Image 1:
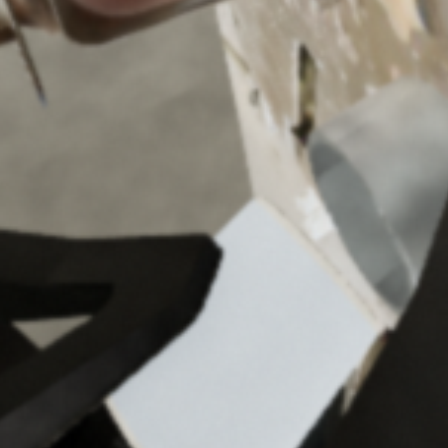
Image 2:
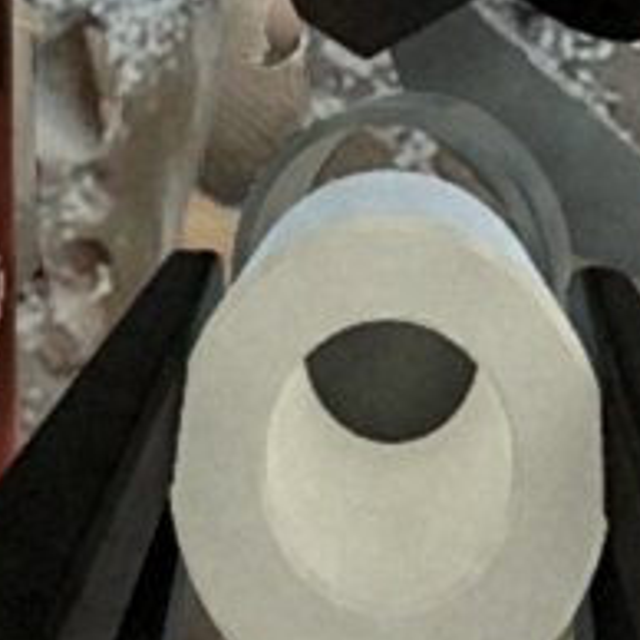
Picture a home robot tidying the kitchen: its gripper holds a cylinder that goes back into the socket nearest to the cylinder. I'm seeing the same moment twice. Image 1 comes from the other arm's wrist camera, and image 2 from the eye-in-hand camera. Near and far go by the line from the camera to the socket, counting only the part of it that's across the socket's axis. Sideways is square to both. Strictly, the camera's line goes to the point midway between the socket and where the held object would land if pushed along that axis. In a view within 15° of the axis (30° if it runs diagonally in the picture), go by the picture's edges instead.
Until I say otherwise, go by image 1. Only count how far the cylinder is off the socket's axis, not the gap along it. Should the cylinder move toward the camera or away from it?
toward
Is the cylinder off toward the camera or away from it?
away
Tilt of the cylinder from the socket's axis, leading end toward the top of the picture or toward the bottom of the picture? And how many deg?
14 deg up
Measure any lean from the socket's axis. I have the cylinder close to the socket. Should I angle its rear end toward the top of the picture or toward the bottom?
Top
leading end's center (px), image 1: [318, 258]
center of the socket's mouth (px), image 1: [356, 222]
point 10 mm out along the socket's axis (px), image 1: [310, 257]
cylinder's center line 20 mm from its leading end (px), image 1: [229, 363]
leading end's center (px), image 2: [391, 339]
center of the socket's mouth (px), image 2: [383, 281]
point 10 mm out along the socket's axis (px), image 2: [359, 304]
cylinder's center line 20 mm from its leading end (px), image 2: [389, 404]
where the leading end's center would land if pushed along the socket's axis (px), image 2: [409, 317]
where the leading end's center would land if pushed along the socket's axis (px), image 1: [354, 231]
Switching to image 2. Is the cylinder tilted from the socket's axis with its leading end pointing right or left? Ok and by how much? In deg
15 deg left
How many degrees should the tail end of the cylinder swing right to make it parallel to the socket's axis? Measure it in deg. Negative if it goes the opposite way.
-15
